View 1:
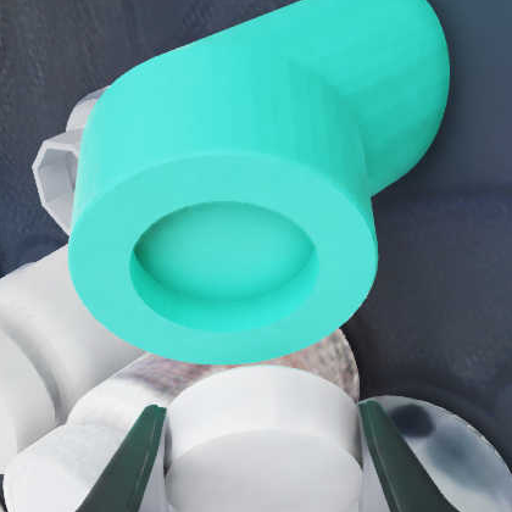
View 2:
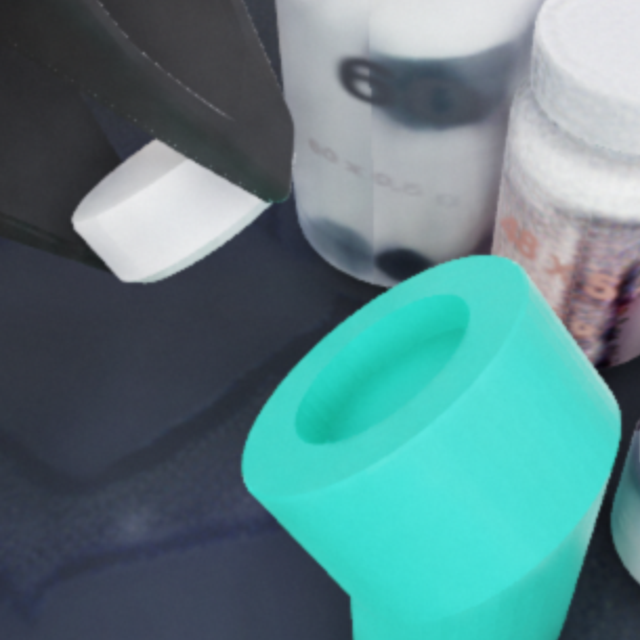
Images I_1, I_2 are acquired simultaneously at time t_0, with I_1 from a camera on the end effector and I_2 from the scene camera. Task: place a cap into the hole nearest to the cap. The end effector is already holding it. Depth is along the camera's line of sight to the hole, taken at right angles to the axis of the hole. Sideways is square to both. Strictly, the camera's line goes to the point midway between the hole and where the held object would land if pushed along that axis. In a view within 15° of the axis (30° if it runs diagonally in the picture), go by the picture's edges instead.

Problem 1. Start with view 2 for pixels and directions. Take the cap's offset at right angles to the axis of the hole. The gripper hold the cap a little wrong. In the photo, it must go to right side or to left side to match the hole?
Right side

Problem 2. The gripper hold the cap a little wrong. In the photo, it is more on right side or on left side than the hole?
Left side
